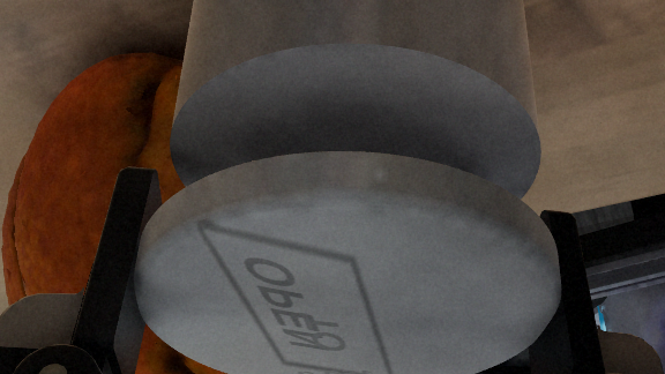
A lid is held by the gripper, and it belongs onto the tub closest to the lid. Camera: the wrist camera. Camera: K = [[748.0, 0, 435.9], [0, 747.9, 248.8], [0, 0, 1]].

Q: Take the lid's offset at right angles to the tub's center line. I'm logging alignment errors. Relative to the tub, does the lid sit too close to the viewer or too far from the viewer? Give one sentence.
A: It sits too far from the viewer.

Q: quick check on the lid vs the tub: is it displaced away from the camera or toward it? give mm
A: away from the camera, 5 mm

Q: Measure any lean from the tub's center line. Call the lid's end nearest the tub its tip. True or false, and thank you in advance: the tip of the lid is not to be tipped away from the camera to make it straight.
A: True

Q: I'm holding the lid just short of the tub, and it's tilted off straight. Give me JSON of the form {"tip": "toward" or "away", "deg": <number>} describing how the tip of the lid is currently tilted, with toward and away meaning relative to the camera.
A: {"tip": "away", "deg": 4}

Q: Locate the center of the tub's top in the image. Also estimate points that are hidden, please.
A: [359, 171]

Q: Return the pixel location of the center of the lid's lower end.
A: [354, 278]

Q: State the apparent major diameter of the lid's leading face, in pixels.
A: 419 px

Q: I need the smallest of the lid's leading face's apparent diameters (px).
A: 209 px

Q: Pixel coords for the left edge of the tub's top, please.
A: [172, 166]

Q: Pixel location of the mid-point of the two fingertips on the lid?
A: [356, 181]

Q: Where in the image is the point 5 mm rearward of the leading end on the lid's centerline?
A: [353, 301]

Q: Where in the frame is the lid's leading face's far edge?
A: [353, 360]

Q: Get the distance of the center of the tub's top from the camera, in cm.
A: 15.4 cm

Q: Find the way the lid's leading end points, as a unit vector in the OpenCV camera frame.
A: [-0.04, -0.85, 0.52]

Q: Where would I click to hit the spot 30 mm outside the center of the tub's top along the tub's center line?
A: [358, 306]

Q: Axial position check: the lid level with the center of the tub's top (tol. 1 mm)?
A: no

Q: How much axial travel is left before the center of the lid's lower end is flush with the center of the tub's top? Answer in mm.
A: 22 mm

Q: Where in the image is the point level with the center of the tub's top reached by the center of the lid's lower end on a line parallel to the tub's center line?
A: [355, 185]

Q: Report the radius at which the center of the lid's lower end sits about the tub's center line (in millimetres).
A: 5 mm
